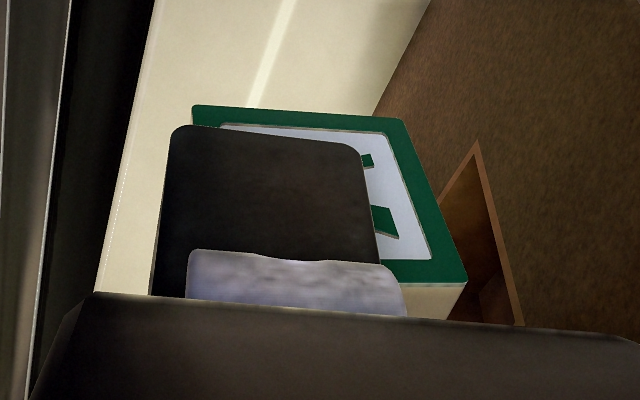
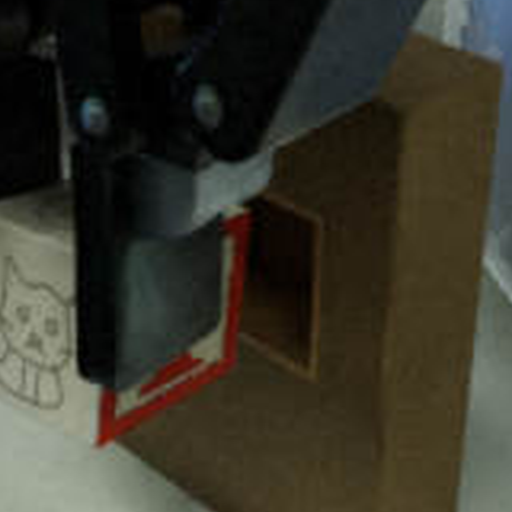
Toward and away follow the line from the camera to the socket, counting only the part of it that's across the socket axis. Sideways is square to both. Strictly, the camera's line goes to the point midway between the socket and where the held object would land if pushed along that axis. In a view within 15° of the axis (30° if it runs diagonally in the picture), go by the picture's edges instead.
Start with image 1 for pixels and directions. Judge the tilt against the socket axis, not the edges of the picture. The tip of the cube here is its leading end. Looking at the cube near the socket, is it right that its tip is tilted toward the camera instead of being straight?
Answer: No
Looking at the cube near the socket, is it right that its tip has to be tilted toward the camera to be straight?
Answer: Yes
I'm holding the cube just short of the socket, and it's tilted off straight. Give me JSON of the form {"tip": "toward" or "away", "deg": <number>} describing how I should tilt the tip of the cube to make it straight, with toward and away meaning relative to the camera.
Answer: {"tip": "toward", "deg": 2}
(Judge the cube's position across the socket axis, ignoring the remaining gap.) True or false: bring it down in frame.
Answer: True
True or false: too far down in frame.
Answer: False
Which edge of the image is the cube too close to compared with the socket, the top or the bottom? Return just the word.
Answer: top
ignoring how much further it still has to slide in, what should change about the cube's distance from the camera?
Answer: make it farther
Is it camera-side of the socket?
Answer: Yes.
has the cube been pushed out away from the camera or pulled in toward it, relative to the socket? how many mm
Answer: pulled in toward the camera, 7 mm
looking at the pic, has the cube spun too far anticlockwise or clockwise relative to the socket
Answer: anticlockwise
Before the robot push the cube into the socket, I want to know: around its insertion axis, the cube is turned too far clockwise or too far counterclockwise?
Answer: Too far counterclockwise
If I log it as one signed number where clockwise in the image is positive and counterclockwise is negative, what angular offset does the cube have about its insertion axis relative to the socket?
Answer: -2°
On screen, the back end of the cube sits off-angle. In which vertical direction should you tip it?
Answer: Up
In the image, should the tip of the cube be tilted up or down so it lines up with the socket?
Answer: down
